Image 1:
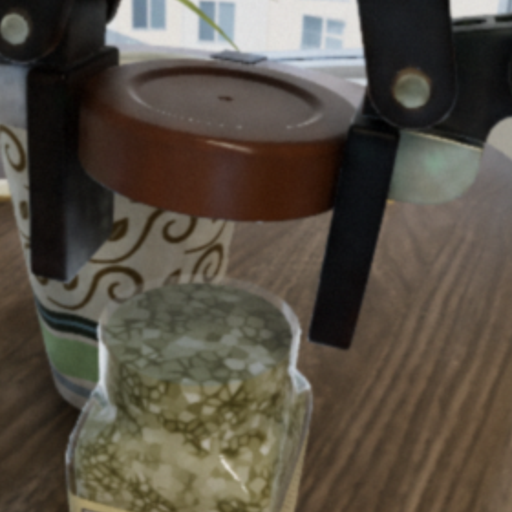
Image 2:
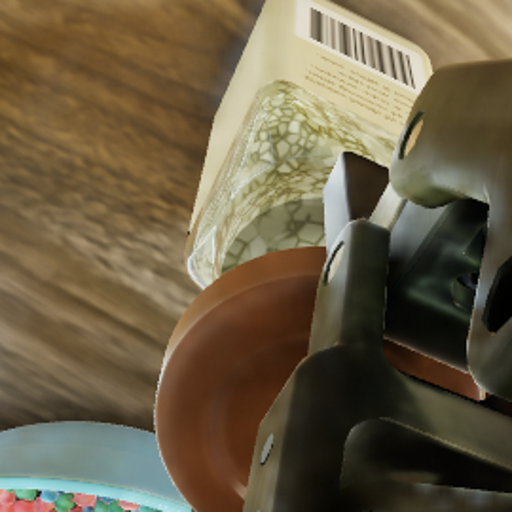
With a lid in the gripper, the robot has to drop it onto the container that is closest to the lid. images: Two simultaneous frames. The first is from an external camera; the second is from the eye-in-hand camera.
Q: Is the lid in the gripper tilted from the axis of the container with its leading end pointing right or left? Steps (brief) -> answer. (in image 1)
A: Leading end at (217, 161)
10 mm back along its center line: (224, 103)
If it were straight, that would be at (219, 103)
The difference has a component of 5.3 px right
At about 6.37 px/mm, that's 5.3 / 6.37 = 0.8 mm
Its back end leans asin(0.8 / 10) = 5° that way, so its leading end points left
Final answer: left

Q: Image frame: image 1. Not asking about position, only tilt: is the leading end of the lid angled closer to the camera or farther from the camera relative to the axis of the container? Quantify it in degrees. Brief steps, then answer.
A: If it were straight, the lid would be seen about 68° from end-on
It's seen about 68° from end-on
Its back end leans 68 - 68 = 0°
Final answer: 0°

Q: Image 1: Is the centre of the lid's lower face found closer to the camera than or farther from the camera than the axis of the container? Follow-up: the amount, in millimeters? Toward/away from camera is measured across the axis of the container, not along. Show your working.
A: Image 1: leading end at (217, 161), container at (200, 323)
Image 2: leading end at (317, 389), container at (319, 293)
Let g be the gap along the axis, d the offset away from image 1's camera, and s the offset to the right in image 1
s ≈ 2.0 mm
In image 1 it looks 26.3 mm out along the axis: 0.83 g + 0.55 d = 26.3
In image 2 it looks -0.4 mm across the axis (right is positive): -0.98 d + 0.17 s = -0.4
Solving: g = 31.2 mm, d = 0.8 mm
Final answer: farther, 0.8 mm

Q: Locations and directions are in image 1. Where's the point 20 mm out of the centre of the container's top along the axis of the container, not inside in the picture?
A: (203, 224)

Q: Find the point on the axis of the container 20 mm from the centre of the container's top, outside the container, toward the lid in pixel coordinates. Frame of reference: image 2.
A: (320, 359)

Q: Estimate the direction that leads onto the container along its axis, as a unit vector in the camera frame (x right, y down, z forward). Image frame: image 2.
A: [-0.03, -0.56, 0.83]

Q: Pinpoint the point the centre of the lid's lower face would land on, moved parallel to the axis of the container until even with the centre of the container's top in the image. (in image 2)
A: (317, 283)

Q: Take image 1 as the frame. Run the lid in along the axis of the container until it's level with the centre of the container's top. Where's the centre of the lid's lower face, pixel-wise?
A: (210, 321)
